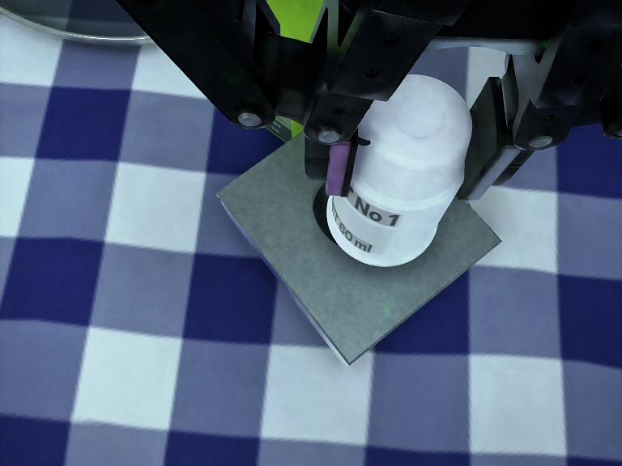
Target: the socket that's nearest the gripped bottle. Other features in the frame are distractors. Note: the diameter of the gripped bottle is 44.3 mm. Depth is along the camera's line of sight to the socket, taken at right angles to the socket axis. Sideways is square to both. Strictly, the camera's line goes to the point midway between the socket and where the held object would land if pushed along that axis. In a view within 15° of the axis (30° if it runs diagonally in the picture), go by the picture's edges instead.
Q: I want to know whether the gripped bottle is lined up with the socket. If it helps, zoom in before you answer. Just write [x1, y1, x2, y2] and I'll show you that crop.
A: [260, 70, 530, 340]
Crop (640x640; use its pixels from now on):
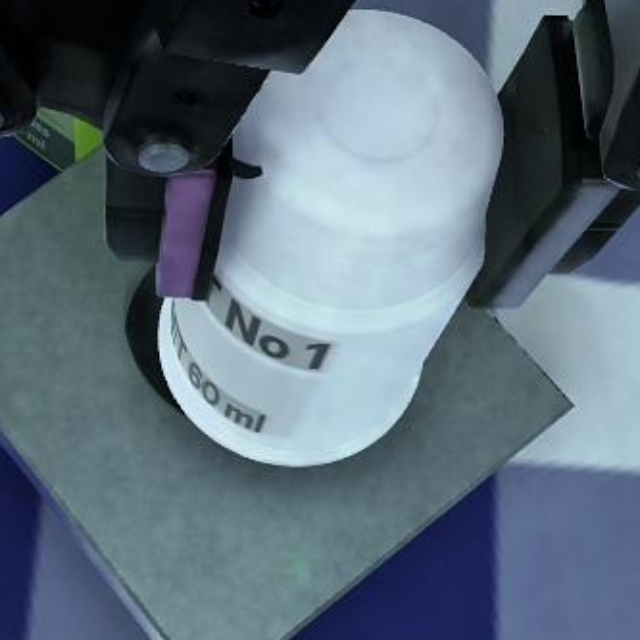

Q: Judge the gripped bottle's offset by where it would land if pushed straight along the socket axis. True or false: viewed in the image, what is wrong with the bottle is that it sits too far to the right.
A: True

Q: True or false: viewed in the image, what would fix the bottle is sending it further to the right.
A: False

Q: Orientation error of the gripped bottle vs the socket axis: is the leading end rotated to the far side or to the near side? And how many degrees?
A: near side, 6.4°

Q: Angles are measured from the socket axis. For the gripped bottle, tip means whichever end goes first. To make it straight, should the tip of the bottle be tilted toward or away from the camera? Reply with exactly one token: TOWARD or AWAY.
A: AWAY

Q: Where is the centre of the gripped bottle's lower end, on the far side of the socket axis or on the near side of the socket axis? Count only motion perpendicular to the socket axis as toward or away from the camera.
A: near side

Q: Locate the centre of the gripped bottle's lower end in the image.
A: (289, 341)

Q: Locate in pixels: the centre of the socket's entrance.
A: (252, 308)

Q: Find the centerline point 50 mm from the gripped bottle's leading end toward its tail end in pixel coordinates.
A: (345, 193)

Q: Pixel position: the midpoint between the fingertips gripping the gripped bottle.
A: (330, 244)

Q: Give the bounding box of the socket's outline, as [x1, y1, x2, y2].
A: [123, 189, 381, 434]

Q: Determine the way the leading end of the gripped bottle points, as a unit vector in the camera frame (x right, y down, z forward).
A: [-0.02, 0.35, 0.94]

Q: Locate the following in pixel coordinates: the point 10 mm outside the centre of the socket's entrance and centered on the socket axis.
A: (257, 290)

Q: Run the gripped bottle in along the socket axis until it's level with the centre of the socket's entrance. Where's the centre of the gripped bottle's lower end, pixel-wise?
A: (285, 350)

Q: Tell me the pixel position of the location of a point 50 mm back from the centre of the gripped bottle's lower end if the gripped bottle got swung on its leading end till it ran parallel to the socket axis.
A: (336, 231)
